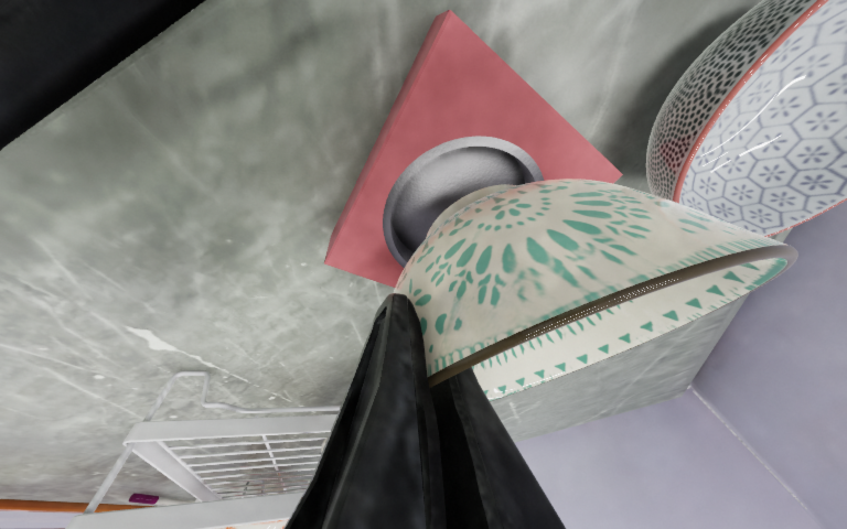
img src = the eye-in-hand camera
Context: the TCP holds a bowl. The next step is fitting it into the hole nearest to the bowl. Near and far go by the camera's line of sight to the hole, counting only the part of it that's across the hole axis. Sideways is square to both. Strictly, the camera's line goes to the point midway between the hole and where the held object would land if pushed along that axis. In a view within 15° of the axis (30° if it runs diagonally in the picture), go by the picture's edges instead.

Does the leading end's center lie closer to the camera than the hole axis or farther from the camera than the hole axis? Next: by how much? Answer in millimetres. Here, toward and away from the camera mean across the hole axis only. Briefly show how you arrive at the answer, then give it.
Leading end at (479, 232), hole at (465, 224)
Gap along the axis ≈ 20.9 mm
Pushed straight in, it lands at (467, 210)
Its miss has a component of 11.5 px closer to the camera
Scale that way ≈ 1.55 px/mm
Offset = 11.5 / 1.55 = 7.4 mm
=> 7.4 mm closer
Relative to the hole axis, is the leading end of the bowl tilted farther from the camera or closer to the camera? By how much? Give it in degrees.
17° closer
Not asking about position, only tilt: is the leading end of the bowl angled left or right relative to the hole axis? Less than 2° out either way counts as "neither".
neither
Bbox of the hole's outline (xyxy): [390, 146, 538, 278]
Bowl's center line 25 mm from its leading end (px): (503, 275)
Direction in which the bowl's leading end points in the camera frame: [-0.28, -0.79, 0.55]
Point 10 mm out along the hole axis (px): (470, 234)
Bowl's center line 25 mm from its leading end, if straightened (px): (498, 267)
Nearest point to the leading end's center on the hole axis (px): (476, 247)
